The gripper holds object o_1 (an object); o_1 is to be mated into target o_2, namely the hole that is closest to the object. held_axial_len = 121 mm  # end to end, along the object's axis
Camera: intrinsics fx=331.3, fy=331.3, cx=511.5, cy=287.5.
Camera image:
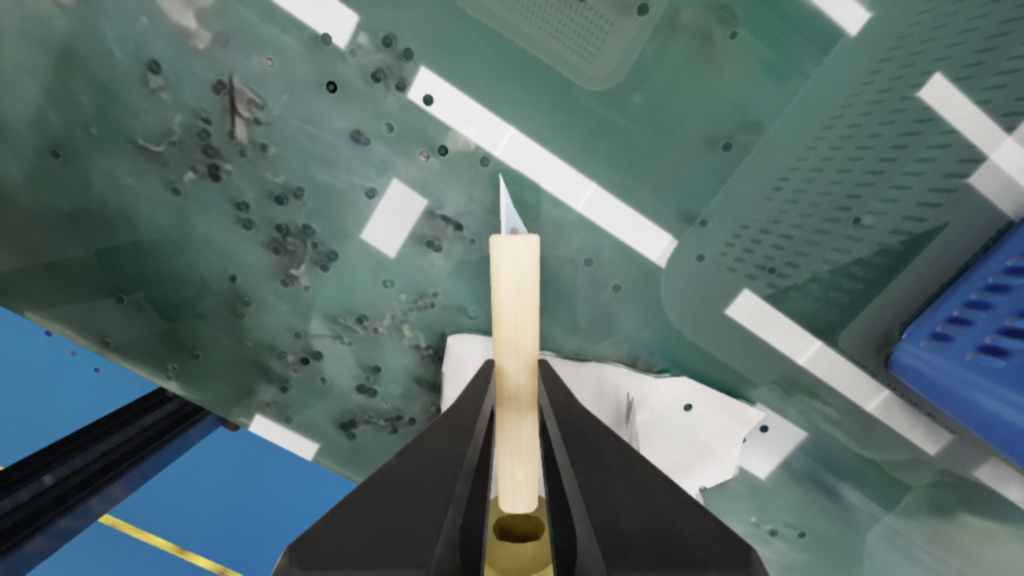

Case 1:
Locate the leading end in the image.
(518, 507)
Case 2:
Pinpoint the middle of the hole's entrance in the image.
(518, 528)
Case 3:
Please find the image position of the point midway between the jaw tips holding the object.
(516, 372)
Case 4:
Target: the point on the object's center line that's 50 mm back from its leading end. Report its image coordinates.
(516, 390)
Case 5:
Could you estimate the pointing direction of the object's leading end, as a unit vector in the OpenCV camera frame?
[0.02, 0.97, 0.25]
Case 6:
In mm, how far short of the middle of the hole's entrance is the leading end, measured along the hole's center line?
11.8 mm
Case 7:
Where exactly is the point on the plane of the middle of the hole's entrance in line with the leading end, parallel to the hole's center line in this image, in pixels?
(518, 531)
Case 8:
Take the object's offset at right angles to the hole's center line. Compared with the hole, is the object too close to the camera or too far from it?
Too close
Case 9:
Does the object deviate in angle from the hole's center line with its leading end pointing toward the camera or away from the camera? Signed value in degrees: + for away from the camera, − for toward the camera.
0
